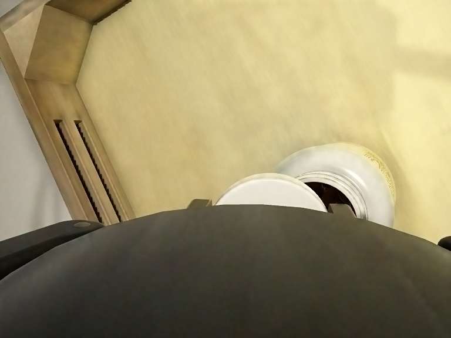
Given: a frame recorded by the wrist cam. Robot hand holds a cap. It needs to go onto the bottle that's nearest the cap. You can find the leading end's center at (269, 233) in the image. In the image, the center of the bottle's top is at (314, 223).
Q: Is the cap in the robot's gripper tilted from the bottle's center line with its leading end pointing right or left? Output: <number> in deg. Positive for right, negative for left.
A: -13
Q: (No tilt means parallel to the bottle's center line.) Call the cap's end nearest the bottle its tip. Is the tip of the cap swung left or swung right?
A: It's swung left.
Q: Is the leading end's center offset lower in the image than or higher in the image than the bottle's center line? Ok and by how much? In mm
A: Higher, 1.2 mm
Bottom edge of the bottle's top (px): (313, 269)
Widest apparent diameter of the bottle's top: 95 px
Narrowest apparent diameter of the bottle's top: 90 px
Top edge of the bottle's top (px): (314, 177)
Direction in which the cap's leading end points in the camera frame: [0.10, -0.12, 0.99]
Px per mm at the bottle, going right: 2.7
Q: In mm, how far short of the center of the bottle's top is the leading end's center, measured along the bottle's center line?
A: Can't tell exactly when looking along the axis: roughly 20 to 41 mm. A look from the side would help.
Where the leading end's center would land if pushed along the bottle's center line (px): (287, 218)
